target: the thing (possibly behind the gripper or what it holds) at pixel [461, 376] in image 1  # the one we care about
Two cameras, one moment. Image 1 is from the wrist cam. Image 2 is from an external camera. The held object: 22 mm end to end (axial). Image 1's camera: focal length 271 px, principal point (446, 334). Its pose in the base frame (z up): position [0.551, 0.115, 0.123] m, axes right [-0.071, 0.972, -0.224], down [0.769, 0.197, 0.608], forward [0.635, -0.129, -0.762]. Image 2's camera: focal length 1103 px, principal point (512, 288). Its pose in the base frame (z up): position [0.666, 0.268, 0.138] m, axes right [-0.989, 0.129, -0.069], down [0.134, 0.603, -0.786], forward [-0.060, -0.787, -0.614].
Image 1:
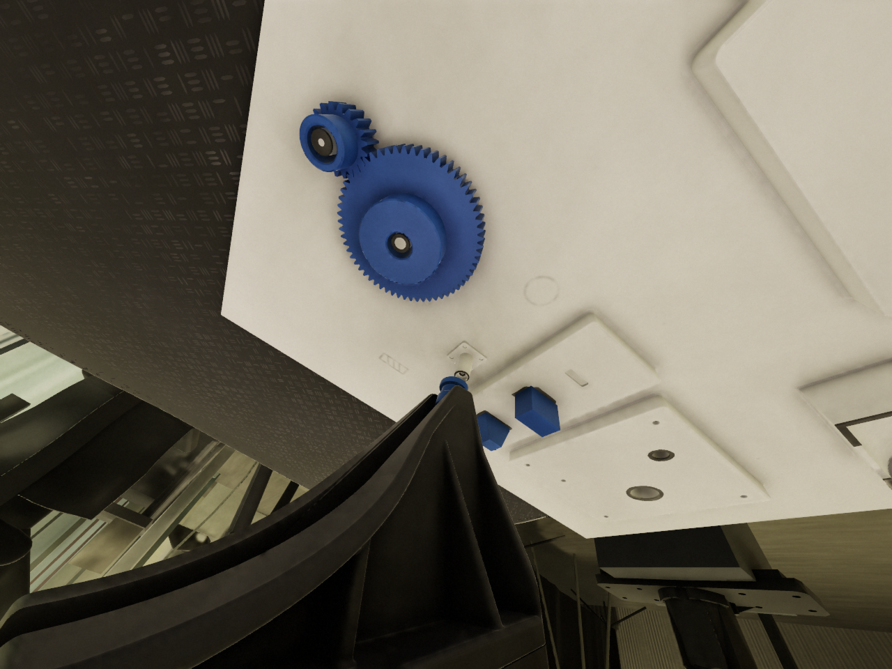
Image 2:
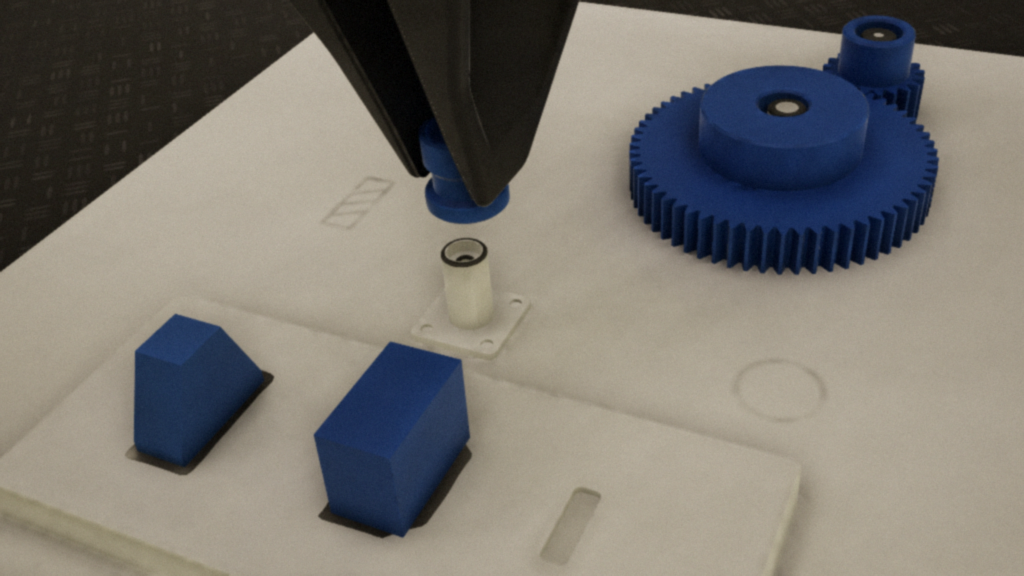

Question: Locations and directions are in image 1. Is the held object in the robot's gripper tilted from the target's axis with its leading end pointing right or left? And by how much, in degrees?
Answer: 0°
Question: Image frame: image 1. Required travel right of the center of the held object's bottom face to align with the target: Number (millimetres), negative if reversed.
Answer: 3
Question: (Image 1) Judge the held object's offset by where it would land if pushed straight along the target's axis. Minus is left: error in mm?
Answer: -3 mm
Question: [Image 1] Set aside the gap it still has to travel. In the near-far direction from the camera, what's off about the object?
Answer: It's too near the camera.
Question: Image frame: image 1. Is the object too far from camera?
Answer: No
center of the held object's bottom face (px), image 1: (454, 385)
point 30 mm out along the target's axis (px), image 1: (449, 424)
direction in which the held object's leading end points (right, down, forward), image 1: [0.22, -0.61, 0.76]
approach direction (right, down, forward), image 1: [0.22, -0.61, 0.76]
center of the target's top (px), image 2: (463, 250)
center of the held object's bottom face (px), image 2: (468, 201)
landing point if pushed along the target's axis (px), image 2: (472, 241)
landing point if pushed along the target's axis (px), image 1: (457, 373)
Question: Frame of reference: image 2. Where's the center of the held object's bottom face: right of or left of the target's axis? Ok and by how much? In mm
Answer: right, 2 mm
